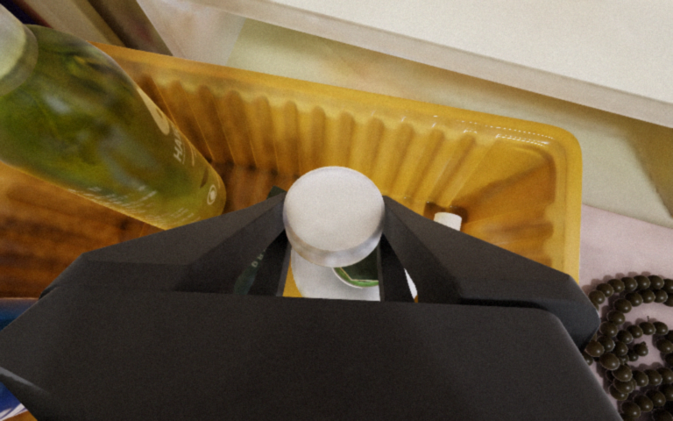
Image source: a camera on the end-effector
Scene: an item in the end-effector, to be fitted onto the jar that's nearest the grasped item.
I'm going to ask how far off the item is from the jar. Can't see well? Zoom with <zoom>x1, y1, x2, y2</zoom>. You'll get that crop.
<zoom>220, 130, 450, 360</zoom>
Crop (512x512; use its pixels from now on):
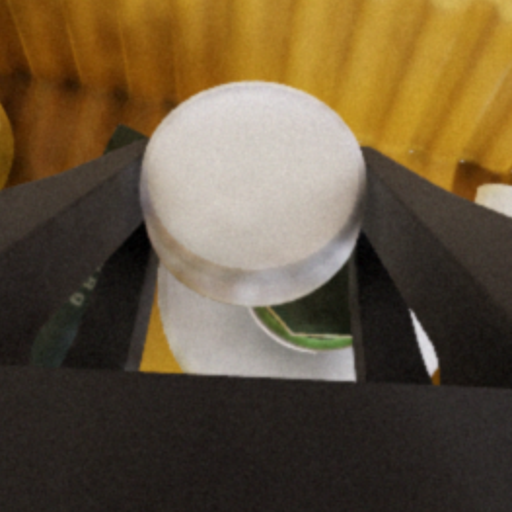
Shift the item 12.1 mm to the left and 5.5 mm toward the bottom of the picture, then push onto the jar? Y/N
No. That move goes the wrong way. Swing the item's top 16° toward the bottom of the picture, pivoting on its bottom. Shift the item 12.1 mm to the right and 5.5 mm toward the bottom of the picture. Then guide it straight on.
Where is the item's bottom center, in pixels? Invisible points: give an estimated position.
(253, 204)
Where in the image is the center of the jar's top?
(327, 258)
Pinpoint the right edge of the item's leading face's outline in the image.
(362, 204)
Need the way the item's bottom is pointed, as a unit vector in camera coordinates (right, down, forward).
[-0.01, 0.51, 0.86]
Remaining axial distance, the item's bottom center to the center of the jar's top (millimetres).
Hard to tell from nearly end-on: probably 9 to 23 mm. A side view would help.
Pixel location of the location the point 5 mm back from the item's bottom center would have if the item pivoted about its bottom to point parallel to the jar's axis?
(253, 195)
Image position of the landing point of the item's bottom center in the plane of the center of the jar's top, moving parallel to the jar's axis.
(253, 225)
